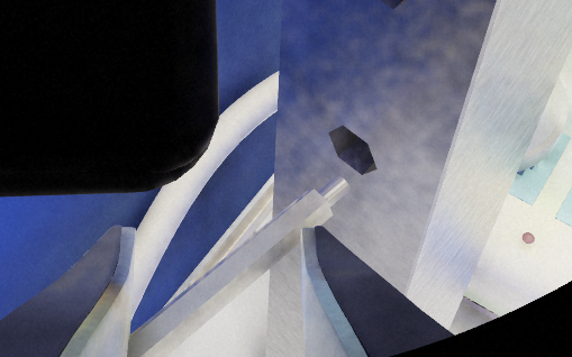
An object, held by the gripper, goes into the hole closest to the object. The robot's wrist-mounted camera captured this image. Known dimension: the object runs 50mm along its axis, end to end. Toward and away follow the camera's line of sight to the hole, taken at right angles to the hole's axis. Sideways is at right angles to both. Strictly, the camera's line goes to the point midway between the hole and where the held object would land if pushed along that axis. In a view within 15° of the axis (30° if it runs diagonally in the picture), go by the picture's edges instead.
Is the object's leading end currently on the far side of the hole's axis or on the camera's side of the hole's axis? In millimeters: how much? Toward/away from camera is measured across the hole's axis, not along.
1.8 mm to the far side
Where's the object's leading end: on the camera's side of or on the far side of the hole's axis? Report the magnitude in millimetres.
1.8 mm to the far side
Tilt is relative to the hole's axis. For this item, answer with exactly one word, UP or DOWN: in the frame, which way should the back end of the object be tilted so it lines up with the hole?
DOWN
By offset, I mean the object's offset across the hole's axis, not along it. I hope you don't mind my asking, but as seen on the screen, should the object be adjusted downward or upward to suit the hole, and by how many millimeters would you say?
Upward, 2.5 mm
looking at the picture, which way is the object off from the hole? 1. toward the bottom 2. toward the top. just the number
1
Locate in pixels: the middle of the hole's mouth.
(352, 150)
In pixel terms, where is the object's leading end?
(343, 182)
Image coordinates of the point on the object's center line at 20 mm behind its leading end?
(242, 266)
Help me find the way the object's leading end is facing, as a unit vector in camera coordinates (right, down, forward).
[0.67, -0.54, 0.51]
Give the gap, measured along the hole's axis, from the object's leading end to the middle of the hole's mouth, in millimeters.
3.9
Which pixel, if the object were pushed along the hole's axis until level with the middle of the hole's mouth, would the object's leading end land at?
(360, 166)
